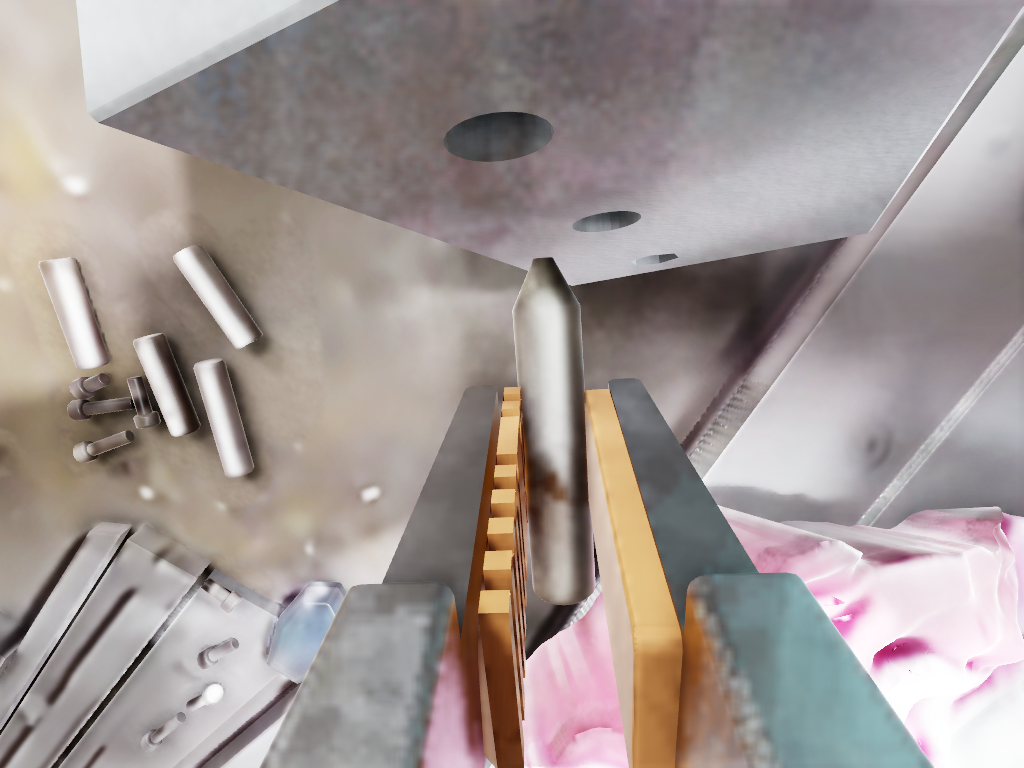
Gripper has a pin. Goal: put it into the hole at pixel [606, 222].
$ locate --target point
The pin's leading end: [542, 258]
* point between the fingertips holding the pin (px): [554, 438]
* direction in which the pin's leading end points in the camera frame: [-0.07, -0.98, -0.16]
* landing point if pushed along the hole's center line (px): [538, 214]

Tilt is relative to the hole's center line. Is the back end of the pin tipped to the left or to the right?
left

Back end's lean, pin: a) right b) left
b

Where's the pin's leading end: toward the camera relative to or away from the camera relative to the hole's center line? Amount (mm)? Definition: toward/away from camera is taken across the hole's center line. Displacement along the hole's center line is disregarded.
toward, 7.7 mm

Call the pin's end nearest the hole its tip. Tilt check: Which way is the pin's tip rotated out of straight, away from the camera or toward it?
The tip is rotated 9° toward the camera.

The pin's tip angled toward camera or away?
toward

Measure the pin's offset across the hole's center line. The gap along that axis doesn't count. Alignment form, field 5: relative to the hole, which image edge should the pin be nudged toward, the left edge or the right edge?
Right edge

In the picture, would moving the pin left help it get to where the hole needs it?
No
